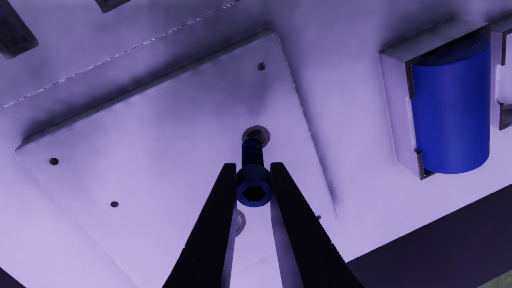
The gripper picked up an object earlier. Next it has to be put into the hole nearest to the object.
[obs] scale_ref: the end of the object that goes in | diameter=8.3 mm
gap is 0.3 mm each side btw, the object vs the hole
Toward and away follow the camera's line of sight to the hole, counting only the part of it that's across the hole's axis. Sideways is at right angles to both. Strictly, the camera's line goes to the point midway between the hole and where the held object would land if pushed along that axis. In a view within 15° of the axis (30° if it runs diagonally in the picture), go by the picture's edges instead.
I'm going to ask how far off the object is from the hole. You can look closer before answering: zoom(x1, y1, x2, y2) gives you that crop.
zoom(190, 90, 310, 210)
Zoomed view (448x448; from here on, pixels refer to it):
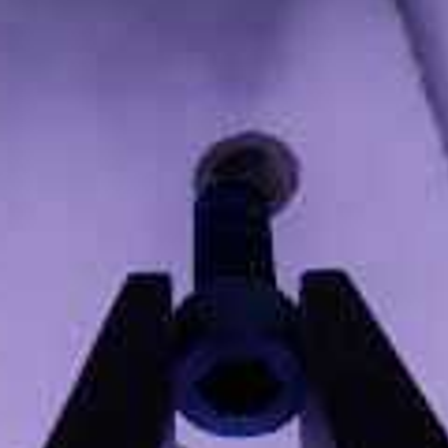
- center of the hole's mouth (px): (246, 180)
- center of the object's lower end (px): (230, 207)
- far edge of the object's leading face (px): (245, 235)
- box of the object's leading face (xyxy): [193, 175, 268, 238]
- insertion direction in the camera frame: [-0.23, -0.45, 0.86]
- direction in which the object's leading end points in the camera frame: [-0.02, -0.56, 0.83]
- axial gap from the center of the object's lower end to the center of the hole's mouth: 13.6 mm
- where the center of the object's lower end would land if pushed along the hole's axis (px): (205, 154)
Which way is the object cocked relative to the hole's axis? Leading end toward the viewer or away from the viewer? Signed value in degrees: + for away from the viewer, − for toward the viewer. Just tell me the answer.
-0.9
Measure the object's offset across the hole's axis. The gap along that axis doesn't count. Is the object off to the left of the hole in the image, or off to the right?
It's off to the left.
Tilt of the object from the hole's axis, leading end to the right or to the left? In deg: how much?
13.9° right
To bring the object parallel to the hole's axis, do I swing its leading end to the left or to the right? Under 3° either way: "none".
left
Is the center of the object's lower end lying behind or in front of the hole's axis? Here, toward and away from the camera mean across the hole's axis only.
in front
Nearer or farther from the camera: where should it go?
farther
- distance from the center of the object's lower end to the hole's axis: 6.4 mm
